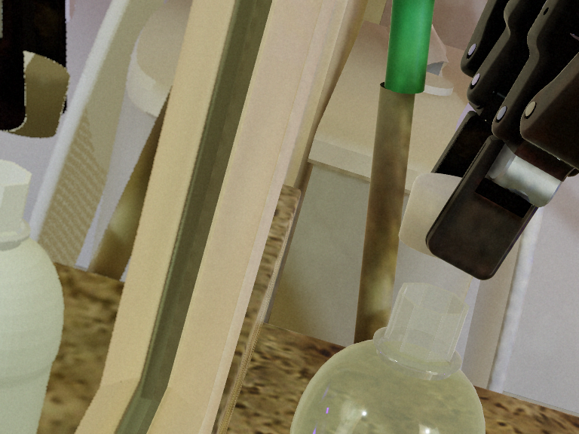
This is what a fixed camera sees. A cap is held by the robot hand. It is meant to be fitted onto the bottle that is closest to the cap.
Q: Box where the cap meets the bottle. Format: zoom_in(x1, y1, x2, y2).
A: zoom_in(310, 160, 510, 360)
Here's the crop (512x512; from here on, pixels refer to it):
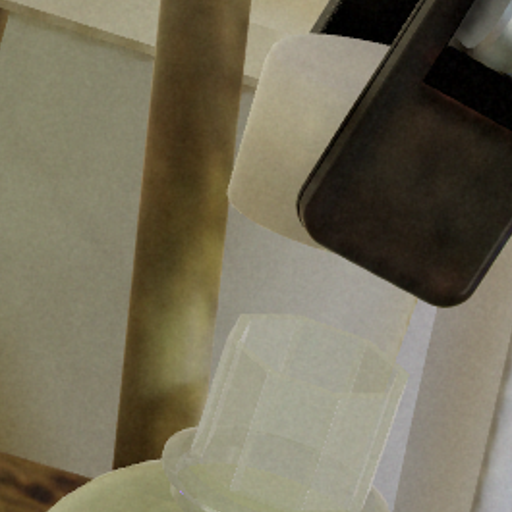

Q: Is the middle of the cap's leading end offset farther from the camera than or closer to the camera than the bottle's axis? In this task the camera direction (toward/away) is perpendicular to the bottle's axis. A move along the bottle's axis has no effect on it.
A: closer

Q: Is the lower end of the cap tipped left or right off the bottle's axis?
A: right

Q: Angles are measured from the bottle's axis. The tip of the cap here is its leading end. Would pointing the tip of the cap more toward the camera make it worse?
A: Yes

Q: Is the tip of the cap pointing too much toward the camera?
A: Yes

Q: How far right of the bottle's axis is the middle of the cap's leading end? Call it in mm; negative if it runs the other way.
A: -2.0

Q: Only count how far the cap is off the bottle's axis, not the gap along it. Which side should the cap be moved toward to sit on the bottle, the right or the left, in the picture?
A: right
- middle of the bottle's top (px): [319, 355]
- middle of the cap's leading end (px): [344, 224]
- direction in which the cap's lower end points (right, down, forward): [-0.23, 0.94, 0.26]
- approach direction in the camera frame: [-0.26, 0.90, 0.34]
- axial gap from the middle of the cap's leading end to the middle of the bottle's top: 18.4 mm
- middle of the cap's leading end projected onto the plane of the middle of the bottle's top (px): [297, 365]
